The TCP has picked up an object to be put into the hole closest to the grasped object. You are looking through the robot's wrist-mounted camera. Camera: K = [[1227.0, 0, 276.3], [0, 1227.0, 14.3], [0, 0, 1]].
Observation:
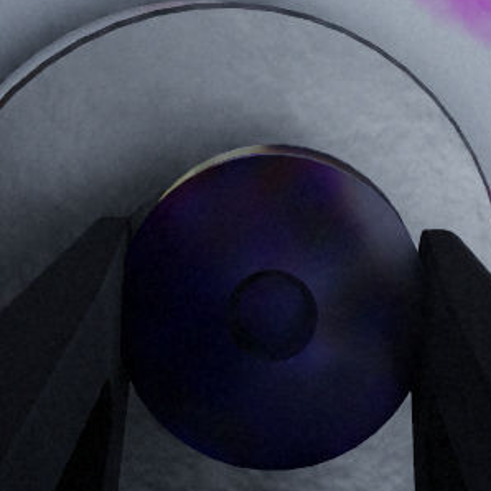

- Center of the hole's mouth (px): (225, 305)
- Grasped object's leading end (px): (274, 286)
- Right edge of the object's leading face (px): (419, 286)
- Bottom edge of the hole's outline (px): (225, 438)
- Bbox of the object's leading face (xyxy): [131, 142, 418, 430]
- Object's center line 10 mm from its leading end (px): (272, 311)
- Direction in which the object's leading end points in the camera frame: [0.02, 0.00, 1.00]
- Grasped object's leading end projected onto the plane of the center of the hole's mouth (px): (248, 257)
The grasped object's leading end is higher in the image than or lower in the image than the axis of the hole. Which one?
Higher
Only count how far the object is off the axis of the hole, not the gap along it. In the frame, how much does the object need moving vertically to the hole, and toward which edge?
5.0 mm, toward the bottom edge
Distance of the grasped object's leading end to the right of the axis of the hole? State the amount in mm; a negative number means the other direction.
2.5
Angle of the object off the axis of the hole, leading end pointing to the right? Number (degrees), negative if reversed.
14
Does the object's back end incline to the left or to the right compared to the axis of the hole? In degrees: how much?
14 degrees left
